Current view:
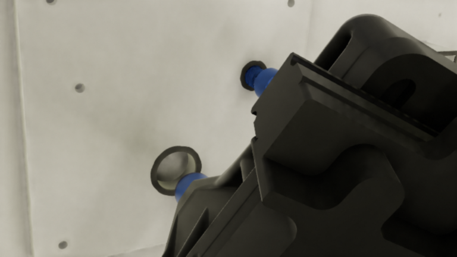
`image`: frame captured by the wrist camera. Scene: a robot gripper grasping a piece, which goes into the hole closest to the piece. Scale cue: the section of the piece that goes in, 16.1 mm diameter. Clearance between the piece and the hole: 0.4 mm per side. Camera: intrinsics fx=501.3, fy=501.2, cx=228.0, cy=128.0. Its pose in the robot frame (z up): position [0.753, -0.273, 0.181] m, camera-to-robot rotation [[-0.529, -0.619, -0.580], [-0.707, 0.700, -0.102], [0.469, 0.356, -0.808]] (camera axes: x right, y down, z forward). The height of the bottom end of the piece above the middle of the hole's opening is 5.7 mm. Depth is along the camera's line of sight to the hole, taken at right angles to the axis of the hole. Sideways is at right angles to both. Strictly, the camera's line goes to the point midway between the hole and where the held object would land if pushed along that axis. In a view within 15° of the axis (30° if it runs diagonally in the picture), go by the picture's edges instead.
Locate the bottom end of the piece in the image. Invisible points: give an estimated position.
(194, 191)

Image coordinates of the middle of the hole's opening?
(176, 171)

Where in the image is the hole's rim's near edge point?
(164, 157)

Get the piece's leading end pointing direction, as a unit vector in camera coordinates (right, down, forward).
[-0.30, -0.14, 0.94]

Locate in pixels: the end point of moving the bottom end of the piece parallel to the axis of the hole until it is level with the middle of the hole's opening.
(188, 185)

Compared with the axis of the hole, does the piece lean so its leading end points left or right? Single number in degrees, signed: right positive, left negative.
0

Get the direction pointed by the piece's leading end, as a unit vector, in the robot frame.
[-0.30, 0.02, -0.95]

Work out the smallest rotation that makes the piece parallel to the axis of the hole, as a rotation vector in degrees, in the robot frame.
[-1, -18, 0]

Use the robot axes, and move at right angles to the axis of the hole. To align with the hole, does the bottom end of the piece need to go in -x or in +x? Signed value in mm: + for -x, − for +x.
-9.0

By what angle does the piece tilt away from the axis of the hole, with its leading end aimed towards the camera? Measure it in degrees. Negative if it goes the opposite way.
-18

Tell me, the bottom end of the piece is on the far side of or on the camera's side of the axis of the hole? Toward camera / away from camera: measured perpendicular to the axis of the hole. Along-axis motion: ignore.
far side

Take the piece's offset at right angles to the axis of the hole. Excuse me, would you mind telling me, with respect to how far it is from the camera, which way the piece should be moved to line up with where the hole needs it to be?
Nearer the camera

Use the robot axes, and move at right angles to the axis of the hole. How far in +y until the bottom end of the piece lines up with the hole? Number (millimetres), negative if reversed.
-0.8
